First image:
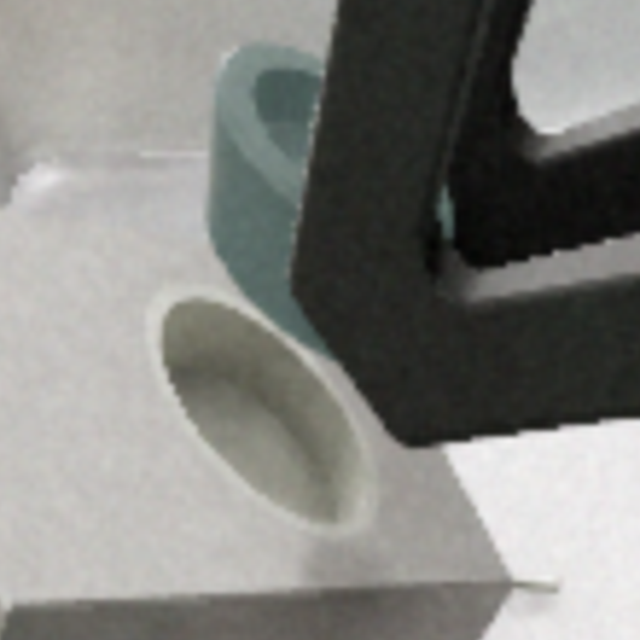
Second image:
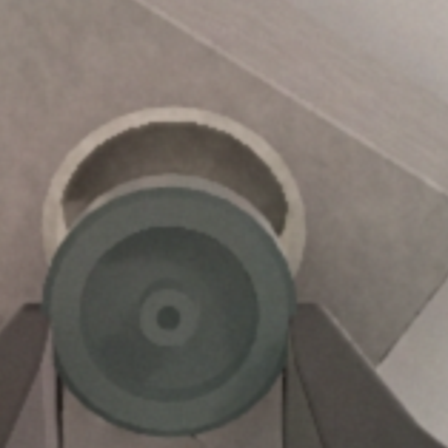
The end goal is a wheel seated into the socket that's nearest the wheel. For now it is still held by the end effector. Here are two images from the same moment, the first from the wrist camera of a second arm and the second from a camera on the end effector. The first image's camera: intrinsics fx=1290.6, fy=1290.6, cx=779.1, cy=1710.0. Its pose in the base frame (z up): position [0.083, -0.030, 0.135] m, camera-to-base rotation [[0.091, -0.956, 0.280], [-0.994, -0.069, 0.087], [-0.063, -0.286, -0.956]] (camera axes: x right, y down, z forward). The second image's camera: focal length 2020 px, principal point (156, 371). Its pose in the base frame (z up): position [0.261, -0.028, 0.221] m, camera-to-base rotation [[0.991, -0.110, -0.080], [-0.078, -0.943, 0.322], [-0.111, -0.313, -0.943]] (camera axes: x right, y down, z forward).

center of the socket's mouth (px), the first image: (269, 414)
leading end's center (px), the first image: (321, 284)
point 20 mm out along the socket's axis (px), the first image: (345, 226)
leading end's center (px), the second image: (171, 293)
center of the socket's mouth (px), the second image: (173, 231)
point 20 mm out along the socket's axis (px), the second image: (169, 321)
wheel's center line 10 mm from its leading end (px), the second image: (169, 313)
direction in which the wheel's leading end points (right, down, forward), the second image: [0.02, -0.20, 0.98]
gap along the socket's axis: 14 mm
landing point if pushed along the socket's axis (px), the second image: (173, 231)
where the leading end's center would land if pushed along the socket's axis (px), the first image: (269, 413)
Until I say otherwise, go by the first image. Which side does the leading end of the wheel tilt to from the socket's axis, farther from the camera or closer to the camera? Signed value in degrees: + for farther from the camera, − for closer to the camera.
-1
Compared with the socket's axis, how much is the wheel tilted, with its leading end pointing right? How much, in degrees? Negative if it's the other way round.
15
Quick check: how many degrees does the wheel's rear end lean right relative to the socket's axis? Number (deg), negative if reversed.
-15
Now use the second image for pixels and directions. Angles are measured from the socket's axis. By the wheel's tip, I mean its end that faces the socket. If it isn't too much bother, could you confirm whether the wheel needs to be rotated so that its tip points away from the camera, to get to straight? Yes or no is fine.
No
